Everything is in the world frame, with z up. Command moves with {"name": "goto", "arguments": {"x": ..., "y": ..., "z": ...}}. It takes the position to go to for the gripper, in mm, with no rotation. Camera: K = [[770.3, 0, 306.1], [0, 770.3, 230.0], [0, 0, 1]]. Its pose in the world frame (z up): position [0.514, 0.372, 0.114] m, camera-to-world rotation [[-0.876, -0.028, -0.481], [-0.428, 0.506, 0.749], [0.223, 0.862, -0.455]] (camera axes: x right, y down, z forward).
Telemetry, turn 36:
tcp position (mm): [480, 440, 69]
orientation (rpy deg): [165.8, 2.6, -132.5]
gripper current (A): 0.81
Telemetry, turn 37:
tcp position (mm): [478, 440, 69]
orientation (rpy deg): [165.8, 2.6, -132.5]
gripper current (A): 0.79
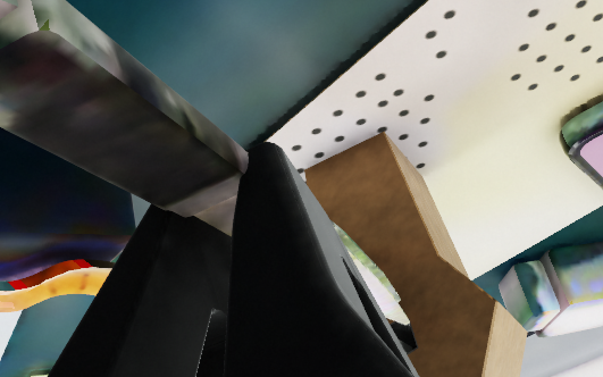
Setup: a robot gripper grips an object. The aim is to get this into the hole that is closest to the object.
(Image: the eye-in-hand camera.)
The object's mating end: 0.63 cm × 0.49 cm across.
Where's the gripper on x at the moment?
478 mm
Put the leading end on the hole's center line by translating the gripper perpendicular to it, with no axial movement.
{"name": "goto", "arguments": {"x": 481, "y": 444, "z": 72}}
